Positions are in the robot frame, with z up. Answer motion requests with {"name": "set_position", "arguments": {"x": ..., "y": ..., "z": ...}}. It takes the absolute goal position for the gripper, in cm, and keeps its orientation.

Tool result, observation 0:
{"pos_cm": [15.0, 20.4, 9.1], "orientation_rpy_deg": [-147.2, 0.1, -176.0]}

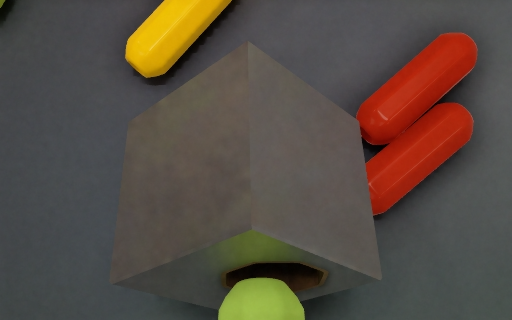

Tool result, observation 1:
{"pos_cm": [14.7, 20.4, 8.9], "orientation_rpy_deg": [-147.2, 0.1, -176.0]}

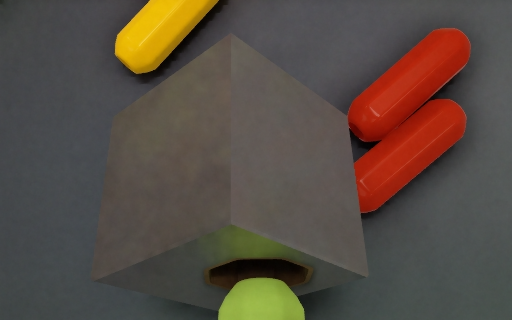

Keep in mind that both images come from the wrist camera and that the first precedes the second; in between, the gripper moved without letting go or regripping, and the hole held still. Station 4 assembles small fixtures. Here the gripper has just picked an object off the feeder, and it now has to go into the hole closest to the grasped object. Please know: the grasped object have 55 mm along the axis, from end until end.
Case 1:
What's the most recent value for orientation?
[-147.2, 0.1, -176.0]
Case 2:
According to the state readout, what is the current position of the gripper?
[14.7, 20.4, 8.9]
